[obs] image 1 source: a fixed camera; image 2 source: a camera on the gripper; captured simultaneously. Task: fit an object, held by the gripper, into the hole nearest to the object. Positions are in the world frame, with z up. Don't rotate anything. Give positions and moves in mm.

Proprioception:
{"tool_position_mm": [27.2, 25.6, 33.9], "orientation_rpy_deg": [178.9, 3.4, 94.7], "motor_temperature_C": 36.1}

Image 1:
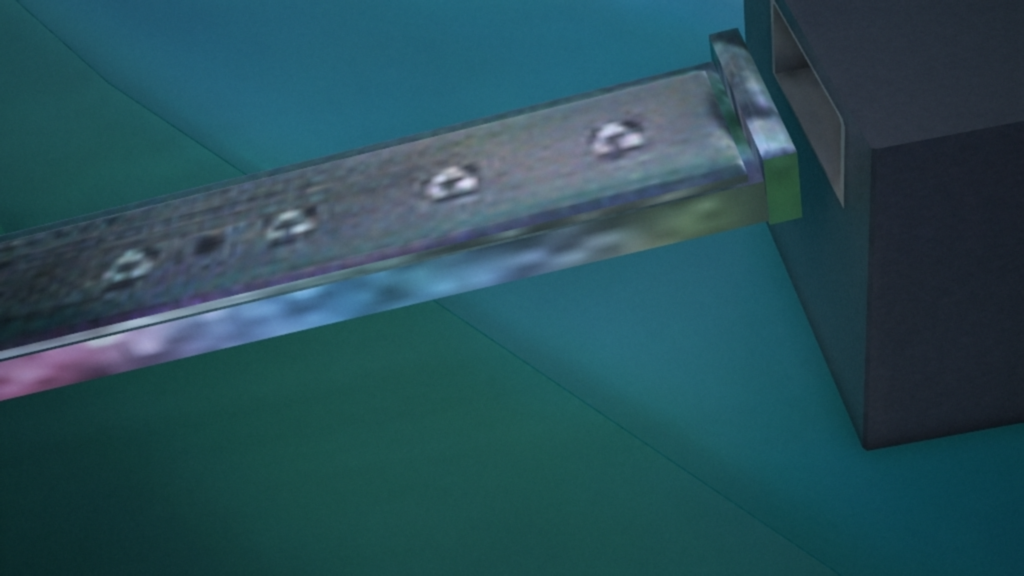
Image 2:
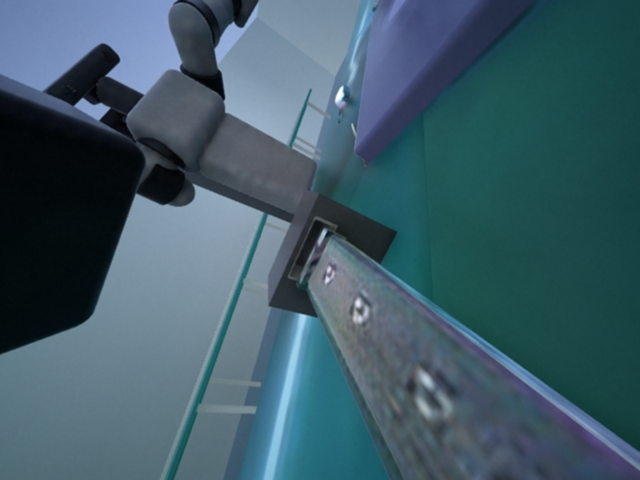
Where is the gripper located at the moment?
[27.2, 25.6, 33.9]

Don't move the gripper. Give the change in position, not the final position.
[0.0, 0.0, 0.0]

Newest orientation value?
[178.9, 3.4, 94.7]
